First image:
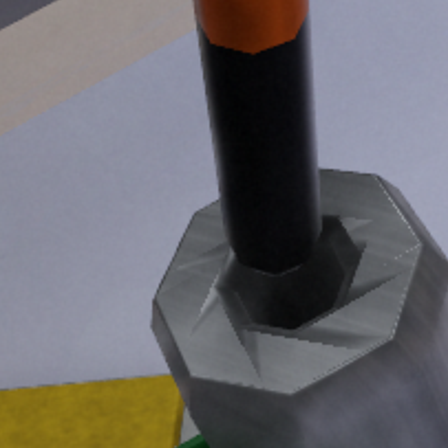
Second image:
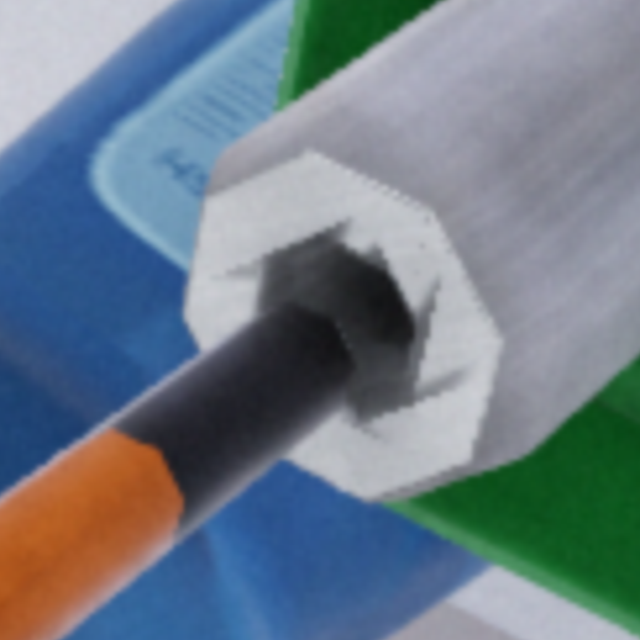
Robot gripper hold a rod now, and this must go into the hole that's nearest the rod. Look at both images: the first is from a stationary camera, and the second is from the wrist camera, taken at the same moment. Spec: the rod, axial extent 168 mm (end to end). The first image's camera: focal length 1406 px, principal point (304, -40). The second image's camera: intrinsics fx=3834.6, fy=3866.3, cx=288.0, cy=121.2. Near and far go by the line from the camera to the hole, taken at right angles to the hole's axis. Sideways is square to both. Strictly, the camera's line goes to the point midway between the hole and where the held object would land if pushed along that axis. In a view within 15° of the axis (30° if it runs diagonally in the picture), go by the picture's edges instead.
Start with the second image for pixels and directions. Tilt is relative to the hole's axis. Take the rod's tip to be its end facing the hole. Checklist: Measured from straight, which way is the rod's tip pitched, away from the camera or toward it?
The tip is pitched 13.4° away from the camera.

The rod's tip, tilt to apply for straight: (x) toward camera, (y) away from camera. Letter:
x

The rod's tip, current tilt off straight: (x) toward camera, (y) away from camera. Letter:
y
